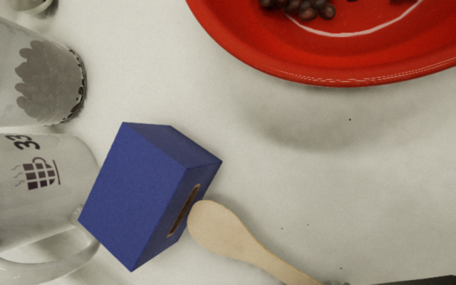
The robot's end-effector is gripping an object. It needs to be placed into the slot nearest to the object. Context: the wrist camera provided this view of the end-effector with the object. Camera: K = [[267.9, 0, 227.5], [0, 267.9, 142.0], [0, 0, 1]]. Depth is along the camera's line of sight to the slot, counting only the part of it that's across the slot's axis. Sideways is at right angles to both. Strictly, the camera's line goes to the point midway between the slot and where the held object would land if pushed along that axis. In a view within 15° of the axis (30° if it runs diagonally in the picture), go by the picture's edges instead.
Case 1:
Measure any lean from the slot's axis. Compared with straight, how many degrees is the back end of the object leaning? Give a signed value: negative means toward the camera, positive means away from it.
-3°
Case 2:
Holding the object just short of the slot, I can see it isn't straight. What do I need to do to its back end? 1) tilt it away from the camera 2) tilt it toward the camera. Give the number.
1
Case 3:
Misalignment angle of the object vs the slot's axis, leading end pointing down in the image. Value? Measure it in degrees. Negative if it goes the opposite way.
5
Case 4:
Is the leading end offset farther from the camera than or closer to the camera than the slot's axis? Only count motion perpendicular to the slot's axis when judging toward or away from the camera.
Farther
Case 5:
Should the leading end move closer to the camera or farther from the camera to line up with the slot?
Closer
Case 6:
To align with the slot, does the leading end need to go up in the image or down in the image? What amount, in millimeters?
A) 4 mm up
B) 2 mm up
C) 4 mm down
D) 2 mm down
D
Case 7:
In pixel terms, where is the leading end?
(190, 211)
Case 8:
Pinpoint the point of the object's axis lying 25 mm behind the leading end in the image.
(223, 232)
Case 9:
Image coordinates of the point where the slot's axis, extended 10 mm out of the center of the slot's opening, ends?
(197, 220)
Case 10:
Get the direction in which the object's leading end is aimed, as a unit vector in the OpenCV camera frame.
[-0.84, -0.43, 0.33]
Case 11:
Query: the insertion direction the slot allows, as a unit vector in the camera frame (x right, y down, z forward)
[-0.80, -0.52, 0.31]
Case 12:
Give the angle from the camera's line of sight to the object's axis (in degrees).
71
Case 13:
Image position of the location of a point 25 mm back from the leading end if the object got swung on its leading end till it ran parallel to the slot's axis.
(221, 236)
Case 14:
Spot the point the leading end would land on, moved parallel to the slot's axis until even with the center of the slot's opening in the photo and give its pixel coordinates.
(188, 209)
